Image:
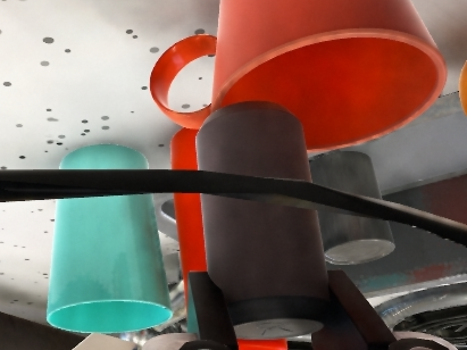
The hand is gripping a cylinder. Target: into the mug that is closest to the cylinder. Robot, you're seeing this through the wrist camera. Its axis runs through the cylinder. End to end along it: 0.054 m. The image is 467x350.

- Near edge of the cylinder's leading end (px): (240, 99)
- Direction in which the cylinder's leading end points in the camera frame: [-0.02, -0.90, 0.43]
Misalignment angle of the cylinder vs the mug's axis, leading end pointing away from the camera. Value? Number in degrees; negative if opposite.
-1
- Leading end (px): (246, 122)
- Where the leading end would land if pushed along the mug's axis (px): (245, 113)
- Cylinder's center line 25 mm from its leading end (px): (258, 211)
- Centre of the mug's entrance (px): (324, 101)
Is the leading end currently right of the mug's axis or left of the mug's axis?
Left
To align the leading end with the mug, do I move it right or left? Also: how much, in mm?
20.2 mm right
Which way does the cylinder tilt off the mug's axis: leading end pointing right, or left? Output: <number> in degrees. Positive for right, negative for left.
1
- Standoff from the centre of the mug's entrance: 2.8 mm
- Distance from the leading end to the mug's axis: 20.2 mm
